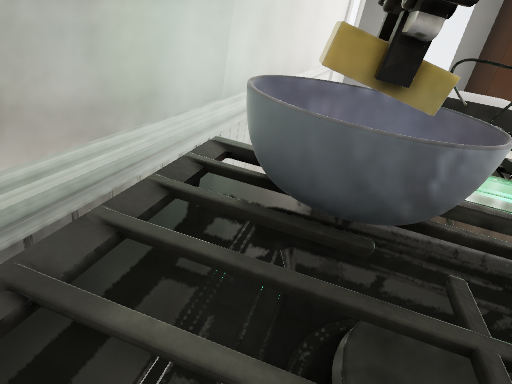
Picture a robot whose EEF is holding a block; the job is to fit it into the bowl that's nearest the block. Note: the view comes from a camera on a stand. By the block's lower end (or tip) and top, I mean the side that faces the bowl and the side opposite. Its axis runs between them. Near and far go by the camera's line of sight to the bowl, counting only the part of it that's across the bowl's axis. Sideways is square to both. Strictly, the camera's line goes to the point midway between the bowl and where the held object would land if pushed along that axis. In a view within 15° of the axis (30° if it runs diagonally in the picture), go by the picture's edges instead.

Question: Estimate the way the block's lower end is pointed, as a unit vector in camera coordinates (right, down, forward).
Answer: [-0.38, 0.80, 0.47]
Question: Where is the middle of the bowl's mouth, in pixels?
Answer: (369, 103)
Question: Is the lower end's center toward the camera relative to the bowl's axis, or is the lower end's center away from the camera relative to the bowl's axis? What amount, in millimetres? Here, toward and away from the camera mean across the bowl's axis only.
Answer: Unclear from this view: probably between 6.0 mm toward and 15.0 mm away. A closer look or another angle would help.
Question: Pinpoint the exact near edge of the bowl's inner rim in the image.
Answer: (362, 126)
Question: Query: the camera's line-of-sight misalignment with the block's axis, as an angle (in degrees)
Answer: 86°
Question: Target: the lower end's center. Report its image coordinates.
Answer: (373, 87)
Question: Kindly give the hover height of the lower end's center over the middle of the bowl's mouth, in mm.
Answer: 10.1 mm
